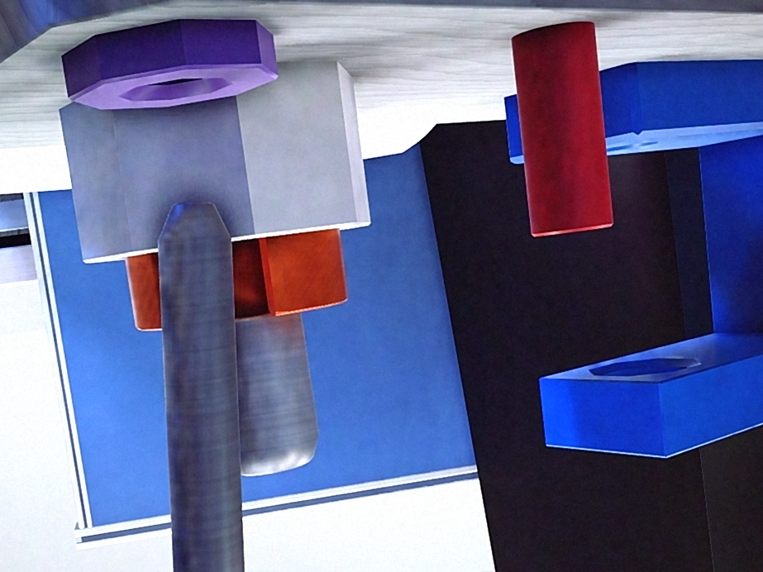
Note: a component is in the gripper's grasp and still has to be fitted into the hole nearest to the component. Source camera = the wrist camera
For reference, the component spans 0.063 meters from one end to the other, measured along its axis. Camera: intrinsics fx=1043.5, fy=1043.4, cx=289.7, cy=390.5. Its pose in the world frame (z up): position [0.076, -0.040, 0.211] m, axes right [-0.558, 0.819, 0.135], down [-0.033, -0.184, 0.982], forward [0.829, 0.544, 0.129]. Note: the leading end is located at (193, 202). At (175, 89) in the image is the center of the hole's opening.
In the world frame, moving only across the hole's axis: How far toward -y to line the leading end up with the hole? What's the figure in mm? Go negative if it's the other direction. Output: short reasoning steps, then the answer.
Move to the right ≈ -0.1 mm, along [-0.49, 0.87, 0.00]
Move further from the camera ≈ -1.7 mm, along [0.87, 0.49, 0.00]
y: -0.1 × 0.87 + -1.7 × 0.49 = -0.9 mm
So: 0.9
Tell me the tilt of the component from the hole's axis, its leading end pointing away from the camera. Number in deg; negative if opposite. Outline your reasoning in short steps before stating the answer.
If it were straight, the component would be seen about 87° from end-on
It's seen about 85° from end-on
Its rear end leans 87 - 85 = 2° nearer to the camera, so its leading end points further from the camera
So: 2
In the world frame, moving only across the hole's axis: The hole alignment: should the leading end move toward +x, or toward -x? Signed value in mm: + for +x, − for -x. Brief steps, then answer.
Move to the right ≈ -0.1 mm, along [-0.49, 0.87, 0.00]
Move further from the camera ≈ -1.7 mm, along [0.87, 0.49, 0.00]
x: -0.1 × -0.49 + -1.7 × 0.87 = -1.4 mm
So: -1.4
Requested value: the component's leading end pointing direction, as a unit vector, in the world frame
[-0.02, 0.10, -0.99]
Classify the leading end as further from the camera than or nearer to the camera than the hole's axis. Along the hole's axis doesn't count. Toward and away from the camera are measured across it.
further
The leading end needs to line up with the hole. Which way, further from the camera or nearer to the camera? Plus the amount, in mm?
nearer, 1.7 mm
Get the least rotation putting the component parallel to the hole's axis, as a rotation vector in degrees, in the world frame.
[-6, -1, 0]
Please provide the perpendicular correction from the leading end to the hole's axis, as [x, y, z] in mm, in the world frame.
[-1.4, -0.9, 0.0]
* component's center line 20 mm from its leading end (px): (202, 412)
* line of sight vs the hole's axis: 81 degrees
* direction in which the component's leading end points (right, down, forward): [-0.04, -1.00, -0.09]
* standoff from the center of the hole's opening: 10.2 mm
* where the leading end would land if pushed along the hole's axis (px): (177, 92)
